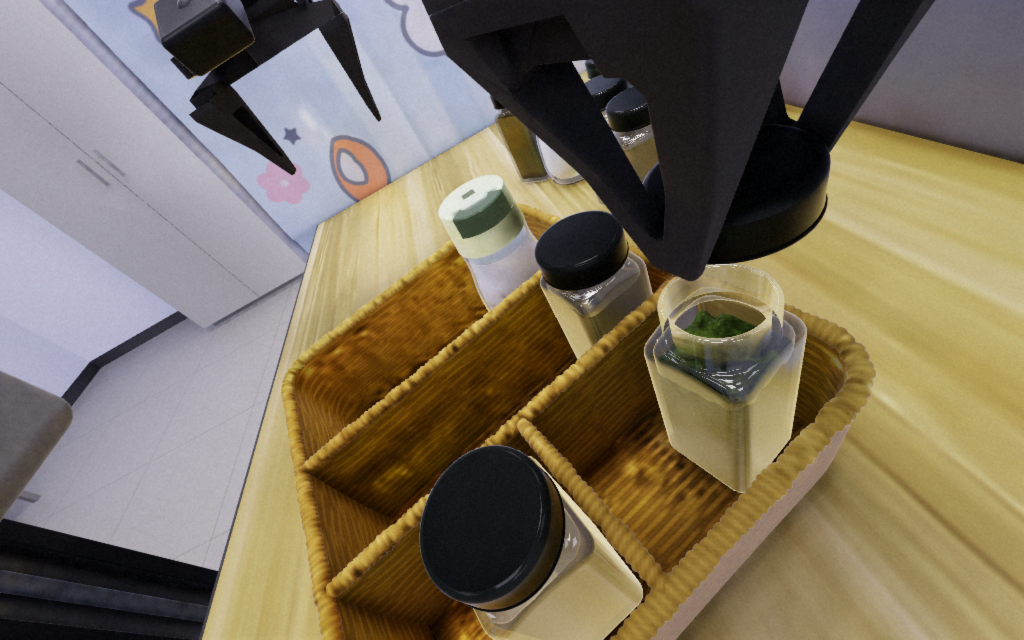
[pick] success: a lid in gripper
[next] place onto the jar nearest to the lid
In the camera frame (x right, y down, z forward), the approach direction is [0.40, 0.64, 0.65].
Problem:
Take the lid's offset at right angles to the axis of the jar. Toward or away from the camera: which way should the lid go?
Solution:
Toward the camera

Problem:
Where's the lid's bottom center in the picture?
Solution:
[727, 211]

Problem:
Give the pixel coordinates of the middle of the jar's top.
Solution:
[716, 299]

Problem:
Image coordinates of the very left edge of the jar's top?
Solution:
[656, 303]

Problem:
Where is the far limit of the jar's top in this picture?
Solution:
[714, 261]

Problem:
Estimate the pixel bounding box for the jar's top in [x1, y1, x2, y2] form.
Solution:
[657, 260, 784, 344]

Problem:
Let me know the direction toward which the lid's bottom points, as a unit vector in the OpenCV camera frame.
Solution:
[0.40, 0.64, 0.65]

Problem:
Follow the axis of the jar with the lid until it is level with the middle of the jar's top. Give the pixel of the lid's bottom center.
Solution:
[731, 291]

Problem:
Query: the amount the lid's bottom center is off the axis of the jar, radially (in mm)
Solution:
5 mm
